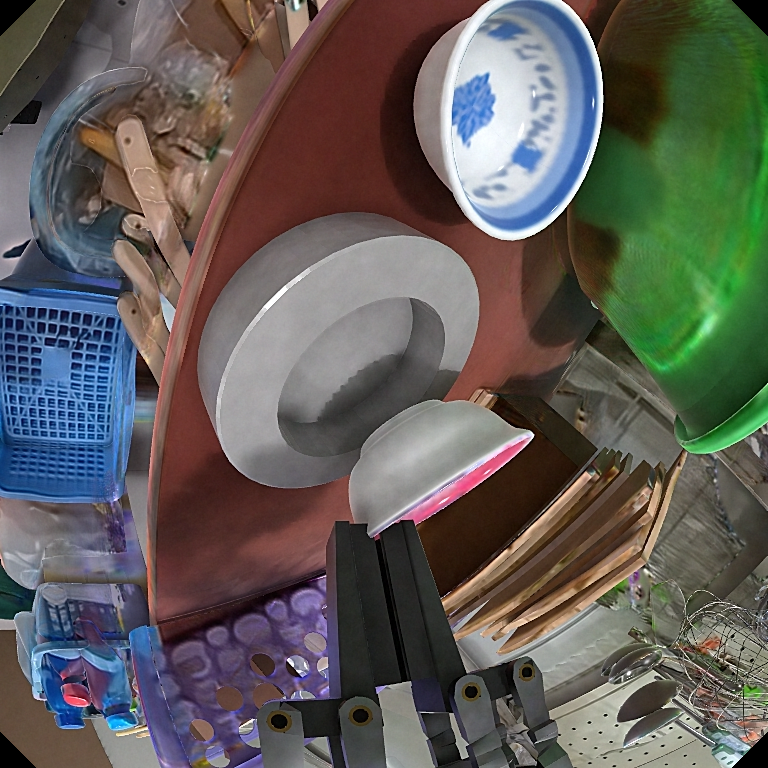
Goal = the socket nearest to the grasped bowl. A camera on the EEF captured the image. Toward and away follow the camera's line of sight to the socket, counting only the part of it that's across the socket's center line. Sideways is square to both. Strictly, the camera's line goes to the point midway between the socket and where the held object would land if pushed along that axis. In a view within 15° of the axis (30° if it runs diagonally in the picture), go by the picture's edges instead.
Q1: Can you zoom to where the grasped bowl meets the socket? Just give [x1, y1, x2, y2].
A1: [150, 270, 470, 590]
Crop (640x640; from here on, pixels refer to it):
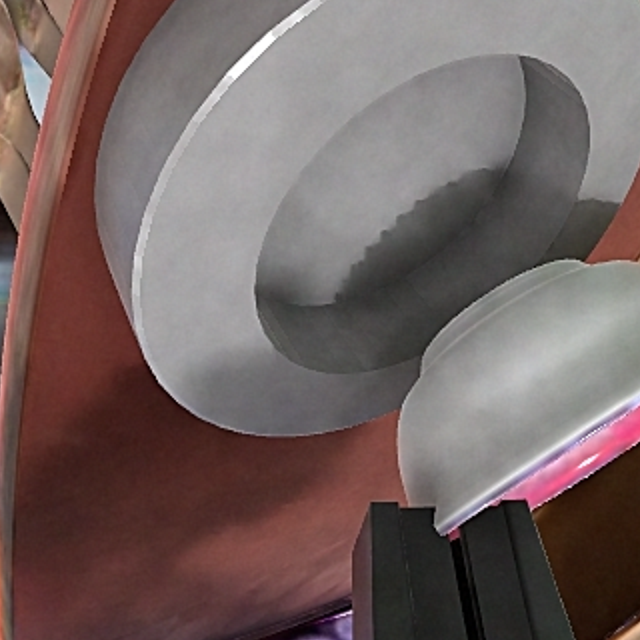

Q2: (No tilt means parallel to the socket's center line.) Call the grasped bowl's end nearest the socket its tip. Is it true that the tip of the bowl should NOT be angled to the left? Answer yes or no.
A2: no

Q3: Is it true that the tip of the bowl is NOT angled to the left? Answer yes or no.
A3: yes

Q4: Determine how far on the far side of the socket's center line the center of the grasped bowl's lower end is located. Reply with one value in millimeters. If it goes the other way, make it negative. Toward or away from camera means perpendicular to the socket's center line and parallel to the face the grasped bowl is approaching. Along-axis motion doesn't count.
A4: 30

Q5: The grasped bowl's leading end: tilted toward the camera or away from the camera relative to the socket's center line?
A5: toward

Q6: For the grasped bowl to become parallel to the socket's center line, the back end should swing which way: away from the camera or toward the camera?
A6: toward
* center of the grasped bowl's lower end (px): [505, 320]
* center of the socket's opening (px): [440, 233]
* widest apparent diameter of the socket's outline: 397 px
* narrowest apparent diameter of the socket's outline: 235 px
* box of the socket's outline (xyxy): [254, 54, 588, 373]
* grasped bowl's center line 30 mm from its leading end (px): [581, 435]
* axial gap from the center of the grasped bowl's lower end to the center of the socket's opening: 7 mm
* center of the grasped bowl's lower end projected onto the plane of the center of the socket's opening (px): [485, 297]
